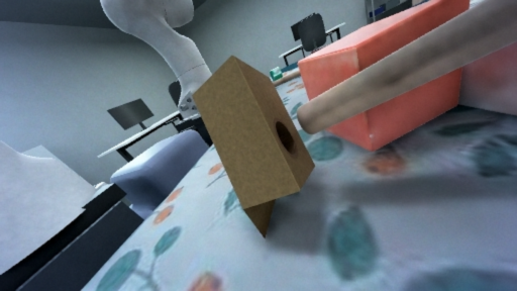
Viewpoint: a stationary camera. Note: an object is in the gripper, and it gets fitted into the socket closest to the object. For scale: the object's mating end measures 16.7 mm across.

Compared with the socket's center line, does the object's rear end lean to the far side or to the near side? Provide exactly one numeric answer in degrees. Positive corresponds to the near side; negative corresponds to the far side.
0
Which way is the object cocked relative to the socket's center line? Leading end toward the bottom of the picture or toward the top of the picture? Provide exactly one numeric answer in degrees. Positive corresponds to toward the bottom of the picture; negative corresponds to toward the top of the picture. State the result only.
-1
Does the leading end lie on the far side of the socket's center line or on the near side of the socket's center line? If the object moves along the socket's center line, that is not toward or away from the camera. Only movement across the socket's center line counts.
far side
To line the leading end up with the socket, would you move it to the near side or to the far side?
near side
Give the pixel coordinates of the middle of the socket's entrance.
[286, 137]
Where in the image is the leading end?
[300, 123]
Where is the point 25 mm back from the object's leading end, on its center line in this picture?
[348, 99]
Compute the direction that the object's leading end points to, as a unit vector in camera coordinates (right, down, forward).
[-0.78, 0.40, 0.48]
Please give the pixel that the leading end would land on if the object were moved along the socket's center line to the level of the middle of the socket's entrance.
[289, 129]
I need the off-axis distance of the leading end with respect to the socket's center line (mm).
12.3 mm
